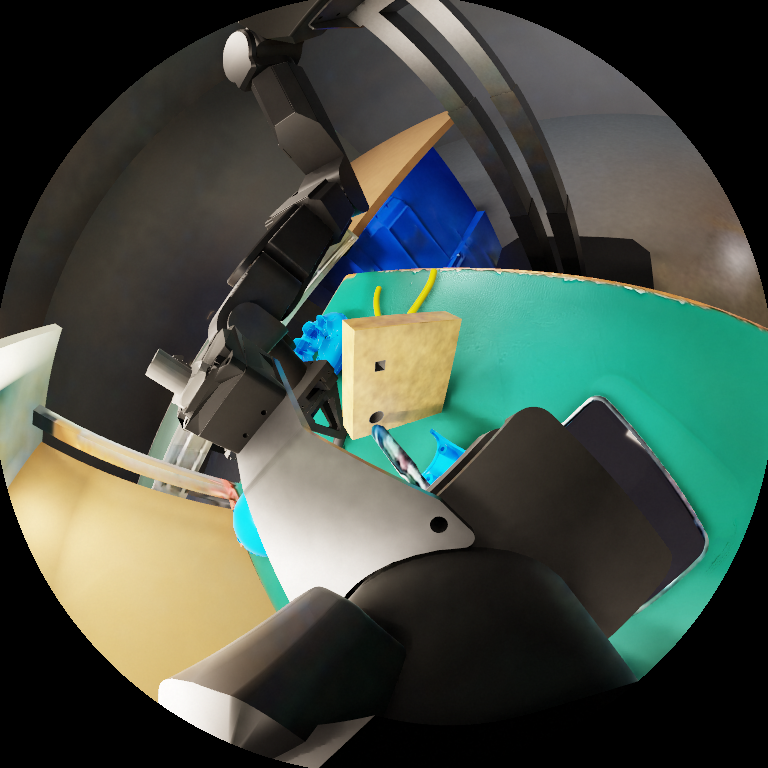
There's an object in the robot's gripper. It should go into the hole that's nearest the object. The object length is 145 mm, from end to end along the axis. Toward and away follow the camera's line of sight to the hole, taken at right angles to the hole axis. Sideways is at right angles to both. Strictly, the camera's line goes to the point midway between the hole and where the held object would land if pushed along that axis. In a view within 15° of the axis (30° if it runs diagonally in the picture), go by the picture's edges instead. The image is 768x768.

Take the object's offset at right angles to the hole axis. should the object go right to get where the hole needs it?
yes
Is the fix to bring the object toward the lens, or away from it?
Away from the lens, 3.7 mm.
